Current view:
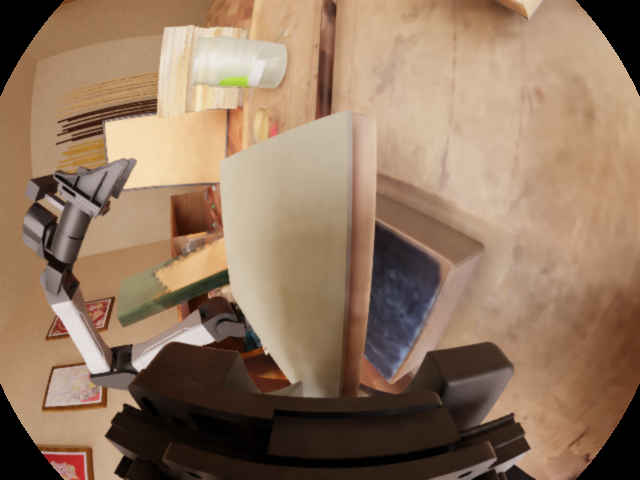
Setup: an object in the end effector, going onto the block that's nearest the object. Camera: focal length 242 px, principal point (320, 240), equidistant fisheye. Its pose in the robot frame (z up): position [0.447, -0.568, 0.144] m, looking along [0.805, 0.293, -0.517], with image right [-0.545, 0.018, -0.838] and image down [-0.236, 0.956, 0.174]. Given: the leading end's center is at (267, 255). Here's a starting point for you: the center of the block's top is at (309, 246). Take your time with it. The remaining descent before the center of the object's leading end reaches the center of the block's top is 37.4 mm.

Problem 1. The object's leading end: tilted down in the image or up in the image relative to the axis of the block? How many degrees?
down, 1°

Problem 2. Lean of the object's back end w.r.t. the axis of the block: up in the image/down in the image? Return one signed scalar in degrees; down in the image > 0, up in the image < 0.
-1

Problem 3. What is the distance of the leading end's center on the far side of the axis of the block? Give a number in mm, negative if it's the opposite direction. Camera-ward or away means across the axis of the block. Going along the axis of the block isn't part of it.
0.9

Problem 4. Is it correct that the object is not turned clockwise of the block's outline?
Yes

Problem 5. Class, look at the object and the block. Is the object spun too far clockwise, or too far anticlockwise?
anticlockwise

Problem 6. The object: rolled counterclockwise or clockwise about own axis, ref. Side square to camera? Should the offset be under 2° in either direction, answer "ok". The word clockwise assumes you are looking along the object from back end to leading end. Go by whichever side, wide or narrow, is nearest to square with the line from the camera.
clockwise

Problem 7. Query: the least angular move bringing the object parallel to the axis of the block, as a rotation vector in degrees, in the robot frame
[-1, 0, 0]

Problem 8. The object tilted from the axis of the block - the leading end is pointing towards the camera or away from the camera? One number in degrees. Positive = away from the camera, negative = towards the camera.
1

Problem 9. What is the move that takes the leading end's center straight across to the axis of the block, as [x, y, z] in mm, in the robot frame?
[-0.6, -0.8, 0.0]

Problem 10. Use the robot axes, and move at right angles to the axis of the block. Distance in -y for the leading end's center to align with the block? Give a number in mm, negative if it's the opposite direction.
0.8

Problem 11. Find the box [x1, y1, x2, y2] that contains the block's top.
[261, 161, 455, 386]

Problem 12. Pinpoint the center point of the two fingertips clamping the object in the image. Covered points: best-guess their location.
(326, 386)

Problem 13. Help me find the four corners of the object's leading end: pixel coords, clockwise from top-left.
(230, 160), (377, 116), (353, 426), (241, 291)

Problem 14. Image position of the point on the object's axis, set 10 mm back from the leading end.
(255, 258)

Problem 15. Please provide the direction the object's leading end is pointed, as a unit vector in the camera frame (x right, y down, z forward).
[0.84, -0.15, 0.53]

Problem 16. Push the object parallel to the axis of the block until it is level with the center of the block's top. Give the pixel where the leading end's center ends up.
(309, 246)

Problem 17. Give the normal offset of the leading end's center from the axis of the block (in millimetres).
1.0 mm
